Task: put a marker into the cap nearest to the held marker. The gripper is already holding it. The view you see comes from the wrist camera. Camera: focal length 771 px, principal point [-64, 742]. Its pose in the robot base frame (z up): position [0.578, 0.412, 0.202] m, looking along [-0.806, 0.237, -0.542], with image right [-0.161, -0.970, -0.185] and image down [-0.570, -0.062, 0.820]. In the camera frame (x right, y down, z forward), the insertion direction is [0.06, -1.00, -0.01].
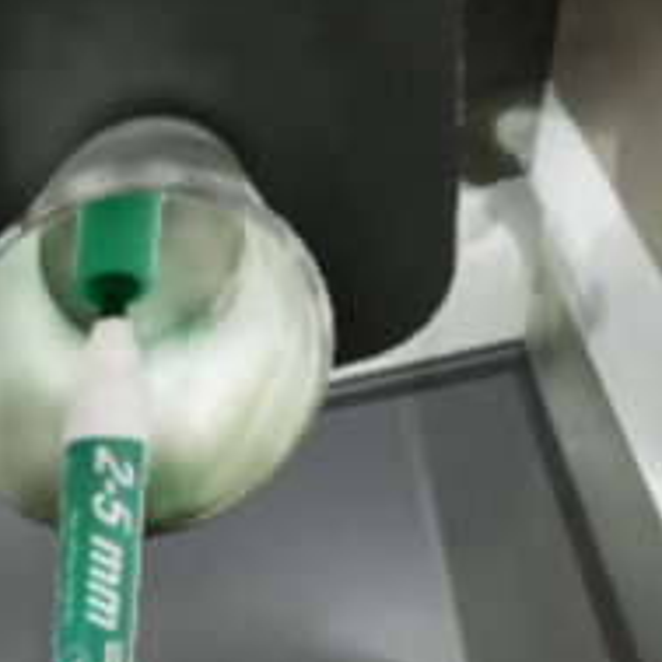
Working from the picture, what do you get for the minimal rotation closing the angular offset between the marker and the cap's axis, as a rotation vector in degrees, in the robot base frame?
[0, 7, 0]
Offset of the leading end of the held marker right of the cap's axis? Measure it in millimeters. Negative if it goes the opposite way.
-0.2
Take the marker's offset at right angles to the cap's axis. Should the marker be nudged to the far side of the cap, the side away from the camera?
Yes
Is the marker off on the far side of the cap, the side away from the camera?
No
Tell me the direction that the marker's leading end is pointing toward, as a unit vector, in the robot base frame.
[0.66, 0.00, -0.75]
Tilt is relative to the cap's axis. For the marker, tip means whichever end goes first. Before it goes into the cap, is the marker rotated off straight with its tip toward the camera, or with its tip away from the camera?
It's rotated with its tip toward the camera.
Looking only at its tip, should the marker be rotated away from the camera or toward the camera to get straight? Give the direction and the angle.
Away from the camera, 7°
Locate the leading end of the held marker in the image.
[111, 291]
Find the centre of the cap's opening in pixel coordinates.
[112, 289]
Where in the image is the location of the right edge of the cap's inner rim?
[142, 287]
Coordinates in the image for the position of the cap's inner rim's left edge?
[82, 290]
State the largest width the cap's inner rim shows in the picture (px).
61
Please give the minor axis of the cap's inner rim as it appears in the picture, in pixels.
34
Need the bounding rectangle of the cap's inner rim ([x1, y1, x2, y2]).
[82, 271, 142, 305]
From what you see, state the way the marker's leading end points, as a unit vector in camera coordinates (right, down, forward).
[0.04, -0.99, -0.12]
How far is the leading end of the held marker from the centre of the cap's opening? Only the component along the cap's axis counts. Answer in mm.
2.7 mm
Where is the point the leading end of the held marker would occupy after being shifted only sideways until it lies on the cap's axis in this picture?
[111, 302]
